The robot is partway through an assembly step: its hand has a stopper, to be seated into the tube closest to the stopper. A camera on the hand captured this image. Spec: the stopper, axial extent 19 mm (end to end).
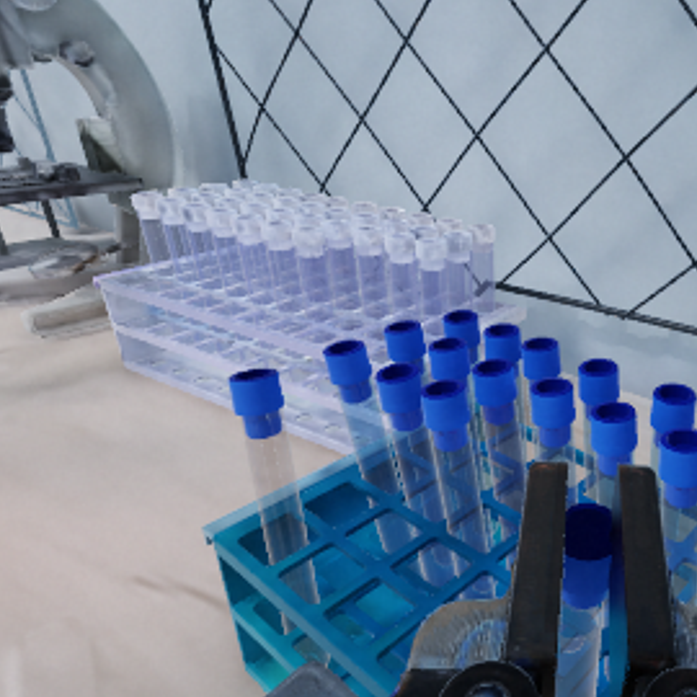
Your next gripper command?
Tilt the stopper's rear end 11 degrees away from the camera, pivoting on its leading end. Move the stopper 1.8 mm left and 5.1 mm toward the camera. Then push it straight in.

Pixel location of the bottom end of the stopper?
[583, 588]

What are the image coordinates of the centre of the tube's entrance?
[572, 616]

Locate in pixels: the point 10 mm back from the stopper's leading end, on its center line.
[585, 559]

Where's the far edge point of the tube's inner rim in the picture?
[574, 596]

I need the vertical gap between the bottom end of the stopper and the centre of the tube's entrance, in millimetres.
2.3 mm

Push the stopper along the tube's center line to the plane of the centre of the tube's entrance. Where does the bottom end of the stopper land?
[582, 597]
